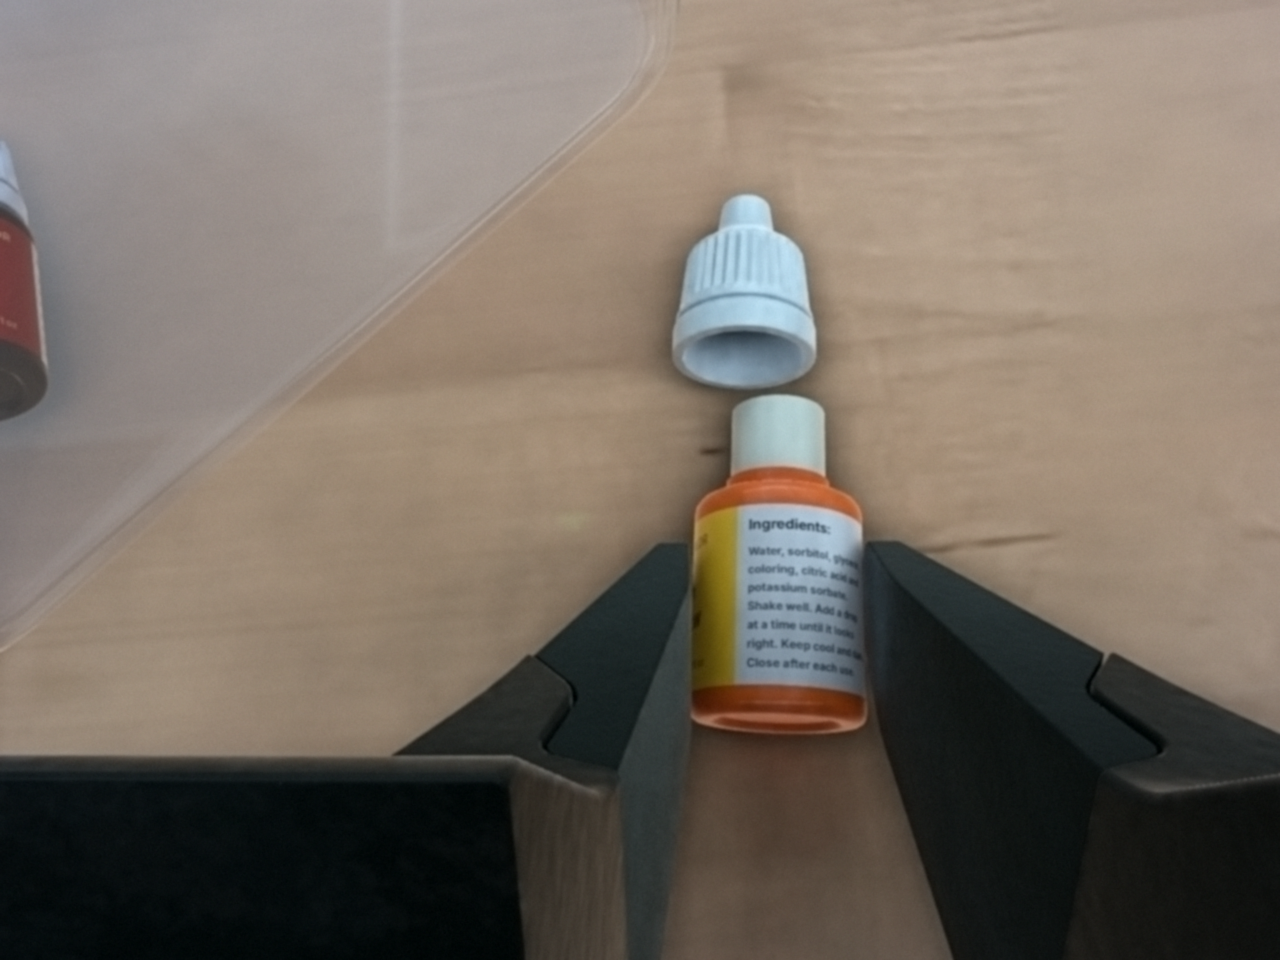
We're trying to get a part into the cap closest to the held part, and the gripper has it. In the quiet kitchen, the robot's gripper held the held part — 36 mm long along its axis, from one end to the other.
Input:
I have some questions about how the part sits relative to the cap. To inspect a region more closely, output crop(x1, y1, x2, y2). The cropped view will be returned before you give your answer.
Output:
crop(680, 290, 1170, 780)
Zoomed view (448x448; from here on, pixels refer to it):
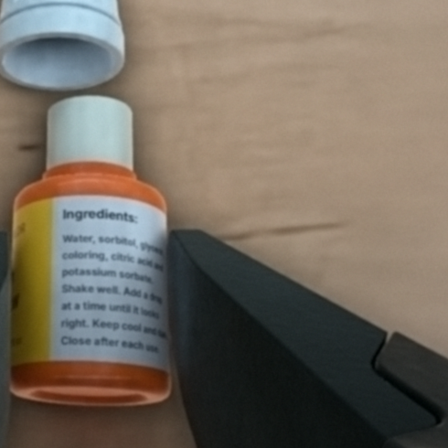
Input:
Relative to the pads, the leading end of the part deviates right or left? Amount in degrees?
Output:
Right, 3 deg
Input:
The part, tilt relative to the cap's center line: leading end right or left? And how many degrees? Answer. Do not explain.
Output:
0 deg
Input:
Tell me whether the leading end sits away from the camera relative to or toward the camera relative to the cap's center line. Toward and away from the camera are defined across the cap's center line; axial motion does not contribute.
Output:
Away
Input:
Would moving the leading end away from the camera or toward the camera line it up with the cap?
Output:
Toward
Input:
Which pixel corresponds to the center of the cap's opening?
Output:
[57, 63]
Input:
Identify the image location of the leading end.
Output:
[89, 113]
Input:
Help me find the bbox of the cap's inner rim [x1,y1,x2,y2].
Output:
[3, 37, 113, 86]
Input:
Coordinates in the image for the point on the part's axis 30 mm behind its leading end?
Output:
[88, 345]
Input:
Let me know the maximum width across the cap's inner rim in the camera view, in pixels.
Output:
111 px
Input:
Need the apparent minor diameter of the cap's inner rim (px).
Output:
50 px
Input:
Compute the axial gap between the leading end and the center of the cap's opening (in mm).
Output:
6.5 mm
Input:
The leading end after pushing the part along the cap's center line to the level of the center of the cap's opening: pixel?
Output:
[89, 68]
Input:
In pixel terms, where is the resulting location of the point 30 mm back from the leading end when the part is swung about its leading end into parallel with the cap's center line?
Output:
[88, 345]
